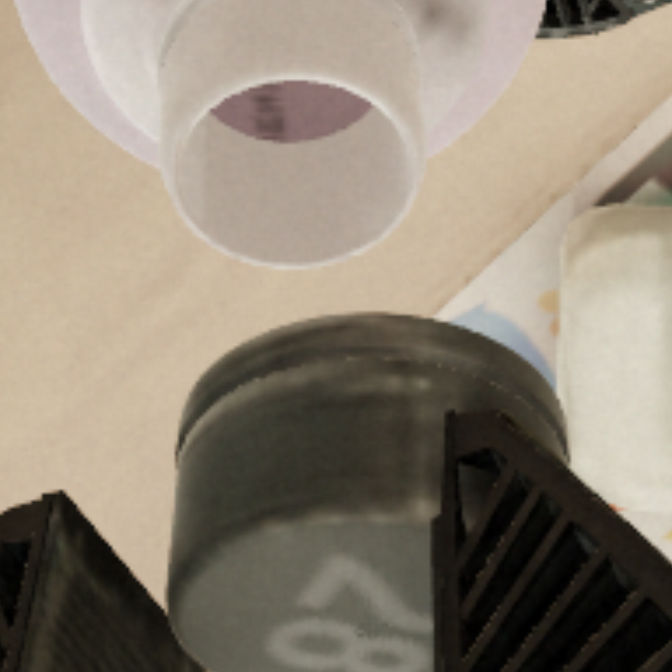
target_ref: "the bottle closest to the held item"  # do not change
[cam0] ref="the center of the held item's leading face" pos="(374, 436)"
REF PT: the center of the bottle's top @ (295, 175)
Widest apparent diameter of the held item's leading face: 387 px
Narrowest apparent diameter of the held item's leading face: 233 px
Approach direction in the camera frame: [-0.09, -0.69, 0.72]
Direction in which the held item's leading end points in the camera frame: [-0.01, -0.74, 0.67]
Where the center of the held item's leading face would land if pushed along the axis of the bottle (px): (352, 190)
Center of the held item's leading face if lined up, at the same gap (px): (306, 422)

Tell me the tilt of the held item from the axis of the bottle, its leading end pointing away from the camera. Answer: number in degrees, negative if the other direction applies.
-4

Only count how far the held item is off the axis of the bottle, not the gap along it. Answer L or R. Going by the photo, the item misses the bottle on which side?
R

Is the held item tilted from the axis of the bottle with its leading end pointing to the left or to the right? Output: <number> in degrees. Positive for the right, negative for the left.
5

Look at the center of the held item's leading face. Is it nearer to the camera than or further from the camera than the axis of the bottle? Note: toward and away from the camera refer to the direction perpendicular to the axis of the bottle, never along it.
Further

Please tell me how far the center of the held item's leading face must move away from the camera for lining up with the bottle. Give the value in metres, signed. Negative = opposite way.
-0.0023
